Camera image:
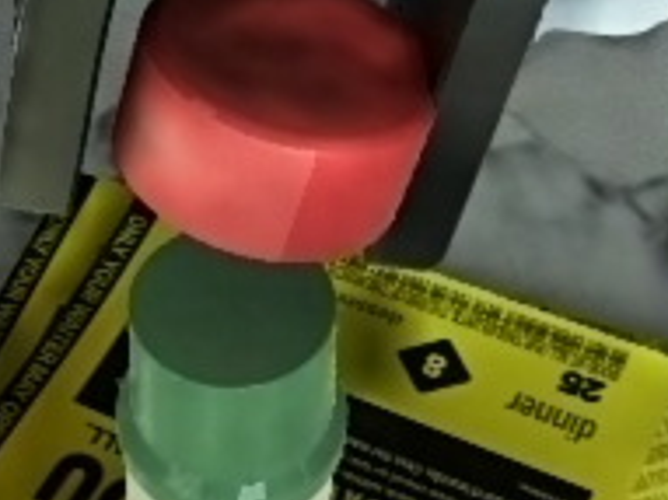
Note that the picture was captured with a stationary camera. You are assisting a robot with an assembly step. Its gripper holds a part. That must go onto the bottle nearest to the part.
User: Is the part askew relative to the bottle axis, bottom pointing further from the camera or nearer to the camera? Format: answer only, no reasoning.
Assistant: nearer
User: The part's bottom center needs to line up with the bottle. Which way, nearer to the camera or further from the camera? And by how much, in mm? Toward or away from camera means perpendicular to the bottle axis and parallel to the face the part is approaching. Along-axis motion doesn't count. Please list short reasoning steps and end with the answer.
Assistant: Bottom at (256, 162), bottle at (232, 301)
Gap along the axis ≈ 24.0 mm
Pushed straight on, it lands at (256, 324)
Its miss has a component of 23.2 px nearer to the camera
Scale that way ≈ 8.03 px/mm
Offset = 23.2 / 8.03 = 2.9 mm
=> 2.9 mm further
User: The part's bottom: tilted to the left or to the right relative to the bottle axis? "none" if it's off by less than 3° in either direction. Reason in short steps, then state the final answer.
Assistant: Bottom at (256, 162)
10 mm back along its center line: (284, 75)
If it were straight, that would be at (256, 84)
The difference has a component of 28.4 px to the right
At about 11.76 px/mm, that's 28.4 / 11.76 = 2.4 mm
Its top leans asin(2.4 / 10) = 14° that way, so its bottom points to the left
=> left
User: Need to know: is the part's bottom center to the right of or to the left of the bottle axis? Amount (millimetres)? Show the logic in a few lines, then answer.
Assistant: Bottom at (256, 162), bottle at (232, 301)
Gap along the axis ≈ 24.0 mm
Pushed straight on, it lands at (256, 324)
Its miss has a component of 23.6 px to the right
Scale that way ≈ 10.12 px/mm
Offset = 23.6 / 10.12 = 2.3 mm
=> 2.3 mm right
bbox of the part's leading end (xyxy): [111, 70, 398, 263]
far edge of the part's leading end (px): (250, 71)
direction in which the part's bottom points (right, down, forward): [-0.21, 0.72, 0.67]
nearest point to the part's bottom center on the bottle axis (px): (230, 138)
